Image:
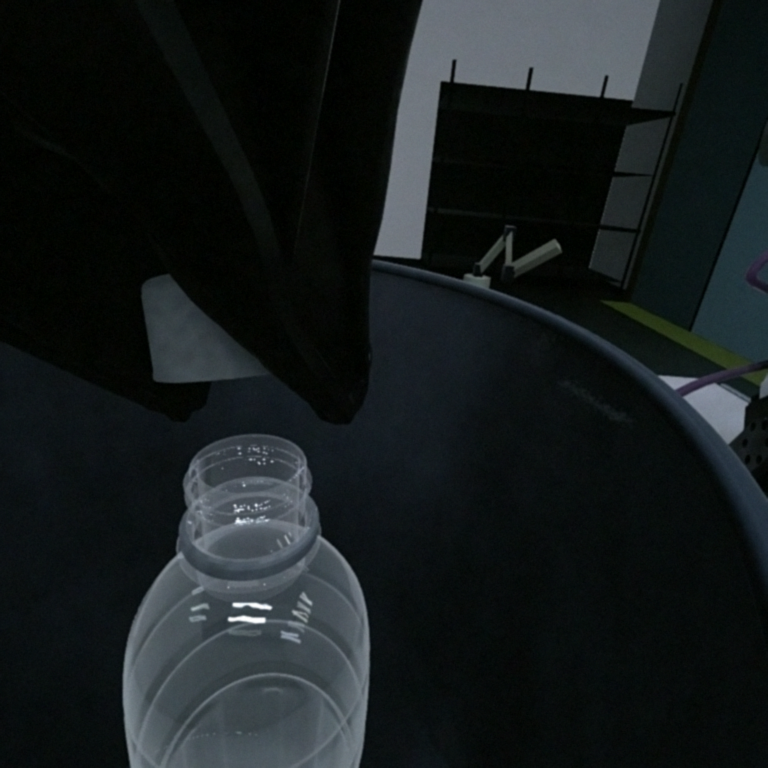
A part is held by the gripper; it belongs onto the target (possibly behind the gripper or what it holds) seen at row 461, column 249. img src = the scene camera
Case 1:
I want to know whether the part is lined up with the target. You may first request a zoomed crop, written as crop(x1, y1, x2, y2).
crop(30, 240, 370, 580)
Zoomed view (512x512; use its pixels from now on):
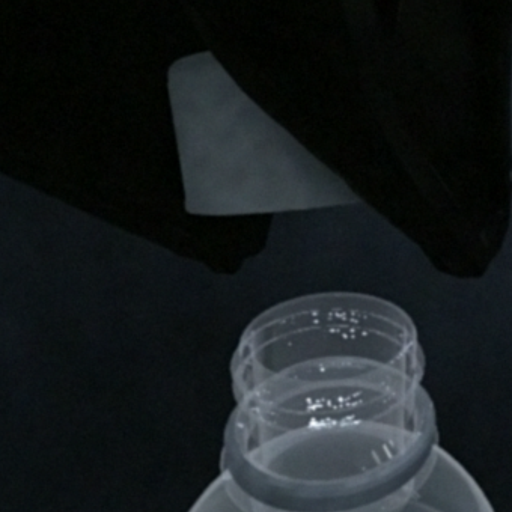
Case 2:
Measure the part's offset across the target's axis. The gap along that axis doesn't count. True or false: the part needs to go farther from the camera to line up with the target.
True
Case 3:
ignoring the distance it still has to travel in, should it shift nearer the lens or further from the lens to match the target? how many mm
further from the lens, 8.1 mm
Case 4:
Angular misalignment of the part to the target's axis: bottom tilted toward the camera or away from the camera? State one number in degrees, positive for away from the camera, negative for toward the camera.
-17.1
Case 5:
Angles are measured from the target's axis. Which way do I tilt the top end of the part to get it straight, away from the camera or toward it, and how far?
Toward the camera, 17.1 degrees
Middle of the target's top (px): [330, 333]
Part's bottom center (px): [328, 192]
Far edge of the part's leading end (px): [330, 182]
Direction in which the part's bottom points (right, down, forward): [0.09, 0.98, 0.15]
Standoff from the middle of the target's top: 25.6 mm
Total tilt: 18.0 deg
